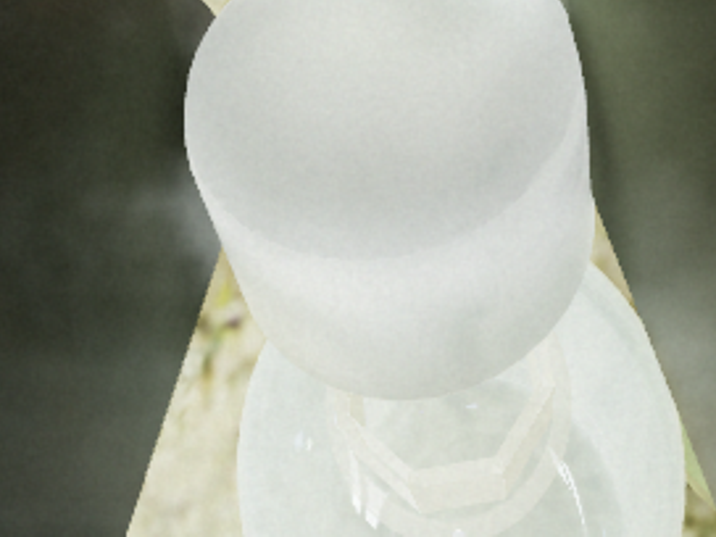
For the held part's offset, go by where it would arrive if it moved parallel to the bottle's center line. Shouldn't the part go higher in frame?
No
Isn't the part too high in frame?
Yes
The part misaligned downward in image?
No
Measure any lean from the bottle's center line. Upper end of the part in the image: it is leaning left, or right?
left
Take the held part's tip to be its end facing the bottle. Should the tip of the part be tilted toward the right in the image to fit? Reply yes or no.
no
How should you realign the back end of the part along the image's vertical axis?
Tilt it down
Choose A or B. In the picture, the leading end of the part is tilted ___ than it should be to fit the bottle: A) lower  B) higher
A
